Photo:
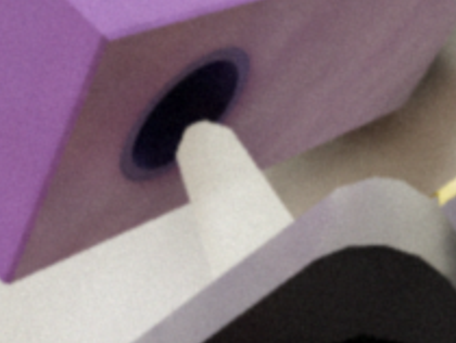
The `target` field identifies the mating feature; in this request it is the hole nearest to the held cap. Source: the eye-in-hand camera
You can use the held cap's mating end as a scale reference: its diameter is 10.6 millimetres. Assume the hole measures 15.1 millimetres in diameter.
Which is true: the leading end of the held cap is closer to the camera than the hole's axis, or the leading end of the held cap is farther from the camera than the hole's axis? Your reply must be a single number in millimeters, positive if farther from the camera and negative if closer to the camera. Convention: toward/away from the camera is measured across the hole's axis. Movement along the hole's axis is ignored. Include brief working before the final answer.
Leading end at (196, 129), hole at (186, 116)
Gap along the axis ≈ 2.0 mm
Pushed straight in, it lands at (183, 116)
Its miss has a component of 1.5 px closer to the camera
Scale that way ≈ 3.72 px/mm
Offset = 1.5 / 3.72 = 0.4 mm
Final answer: -0.4

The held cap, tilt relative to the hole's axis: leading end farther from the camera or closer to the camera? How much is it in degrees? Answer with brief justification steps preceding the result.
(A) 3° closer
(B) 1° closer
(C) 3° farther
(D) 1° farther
If it were straight, the held cap would be seen about 68° from end-on
It's seen about 65° from end-on
Its rear end leans 68 - 65 = 3° closer to the camera, so its leading end points farther from the camera
Final answer: C

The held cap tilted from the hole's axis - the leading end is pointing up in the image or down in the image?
up
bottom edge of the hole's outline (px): (137, 167)
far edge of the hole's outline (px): (205, 135)
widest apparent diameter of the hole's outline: 142 px
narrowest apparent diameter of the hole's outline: 56 px
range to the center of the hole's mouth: 12.5 cm
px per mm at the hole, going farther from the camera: 3.7
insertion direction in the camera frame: [-0.69, -0.70, 0.19]
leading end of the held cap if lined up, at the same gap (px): (199, 128)
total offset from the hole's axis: 0.5 mm
